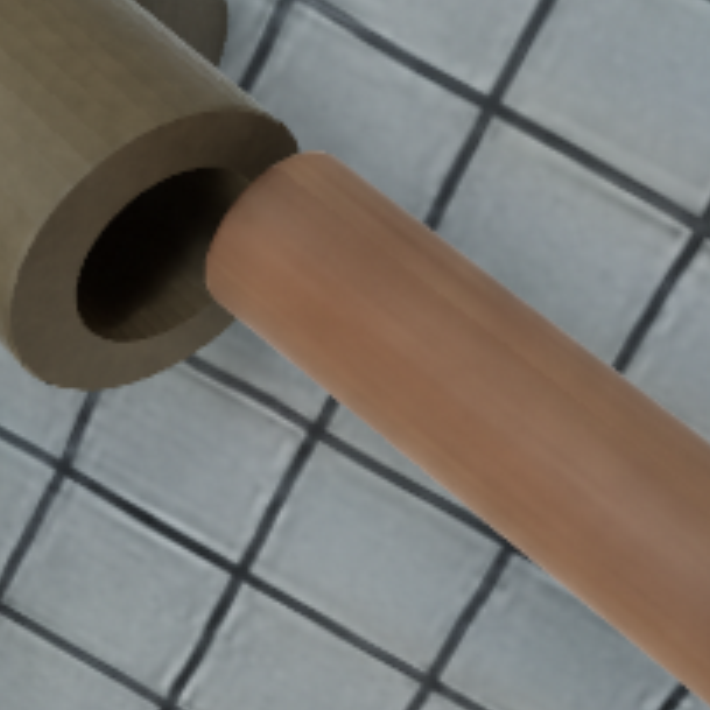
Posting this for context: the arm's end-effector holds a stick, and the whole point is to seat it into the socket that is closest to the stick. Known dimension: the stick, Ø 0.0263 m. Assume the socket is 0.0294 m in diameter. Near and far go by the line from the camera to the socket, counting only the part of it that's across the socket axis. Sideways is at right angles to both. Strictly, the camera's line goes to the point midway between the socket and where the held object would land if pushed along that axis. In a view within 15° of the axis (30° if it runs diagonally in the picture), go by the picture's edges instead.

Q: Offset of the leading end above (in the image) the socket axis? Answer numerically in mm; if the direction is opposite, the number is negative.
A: +12.5

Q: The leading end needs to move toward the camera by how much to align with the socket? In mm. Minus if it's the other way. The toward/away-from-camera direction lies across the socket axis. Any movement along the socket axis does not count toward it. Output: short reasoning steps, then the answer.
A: Leading end at [268, 221], socket at [173, 257]
Gap along the axis ≈ 4.4 mm
Pushed straight in, it lands at [248, 204]
Its miss has a component of 17.0 px away from the camera
Scale that way ≈ 4.23 px/mm
Offset = 17.0 / 4.23 = 4.0 mm
So: +4.0

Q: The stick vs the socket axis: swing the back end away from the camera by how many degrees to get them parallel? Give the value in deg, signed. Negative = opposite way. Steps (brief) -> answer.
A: If it were straight, the stick would be seen about 57° from end-on
It's seen about 65° from end-on
Its back end leans 65 - 57 = 8° away from the camera, so its leading end points toward the camera
So: -8

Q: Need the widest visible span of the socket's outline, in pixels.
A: 218

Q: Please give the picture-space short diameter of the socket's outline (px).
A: 128

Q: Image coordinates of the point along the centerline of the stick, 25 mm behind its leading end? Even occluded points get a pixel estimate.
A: [401, 327]

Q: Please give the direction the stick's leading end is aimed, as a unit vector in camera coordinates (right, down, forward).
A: [-0.78, -0.60, 0.19]

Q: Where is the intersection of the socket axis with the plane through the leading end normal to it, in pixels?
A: [193, 275]

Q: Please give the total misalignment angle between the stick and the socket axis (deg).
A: 8
